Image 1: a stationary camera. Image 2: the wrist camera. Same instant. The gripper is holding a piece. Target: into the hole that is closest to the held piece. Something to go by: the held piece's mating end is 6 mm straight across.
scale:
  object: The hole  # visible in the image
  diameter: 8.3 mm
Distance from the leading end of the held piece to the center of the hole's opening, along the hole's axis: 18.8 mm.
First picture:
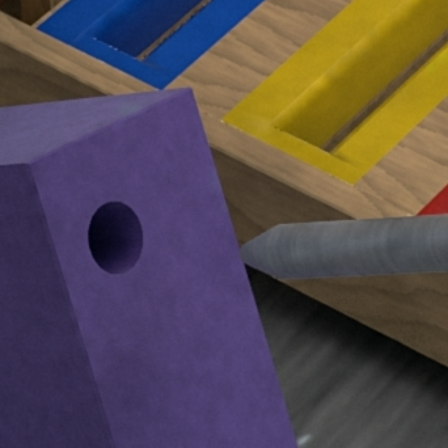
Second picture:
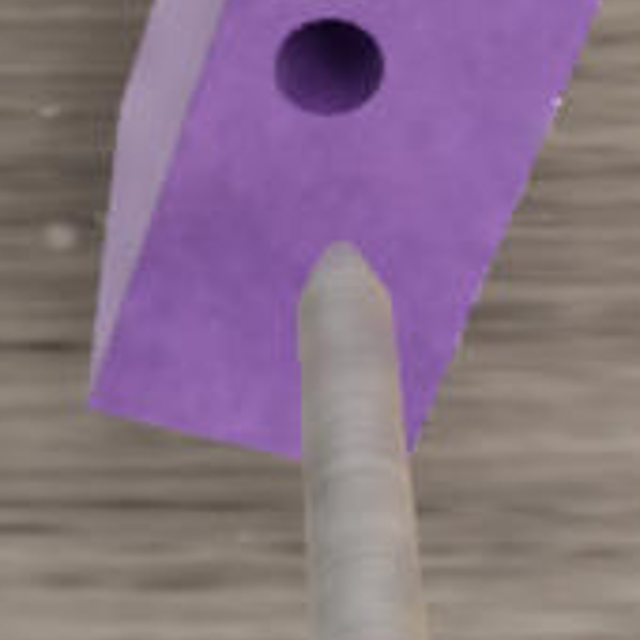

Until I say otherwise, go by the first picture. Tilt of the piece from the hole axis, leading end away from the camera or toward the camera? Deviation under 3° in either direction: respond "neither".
neither
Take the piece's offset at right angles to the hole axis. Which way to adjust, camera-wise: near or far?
Near.
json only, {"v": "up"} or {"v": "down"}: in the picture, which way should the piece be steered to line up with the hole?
{"v": "up"}
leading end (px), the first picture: [244, 253]
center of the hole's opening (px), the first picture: [115, 237]
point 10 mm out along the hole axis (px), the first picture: [175, 233]
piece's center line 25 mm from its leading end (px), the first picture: [408, 244]
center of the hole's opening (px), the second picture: [328, 67]
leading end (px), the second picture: [340, 251]
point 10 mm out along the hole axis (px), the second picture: [334, 138]
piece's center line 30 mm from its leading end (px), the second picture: [364, 583]
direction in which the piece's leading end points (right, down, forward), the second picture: [-0.03, -0.40, 0.92]
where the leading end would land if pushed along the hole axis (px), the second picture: [329, 107]
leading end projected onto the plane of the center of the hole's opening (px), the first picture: [130, 261]
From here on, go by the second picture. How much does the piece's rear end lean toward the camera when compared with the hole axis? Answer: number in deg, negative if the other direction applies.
0
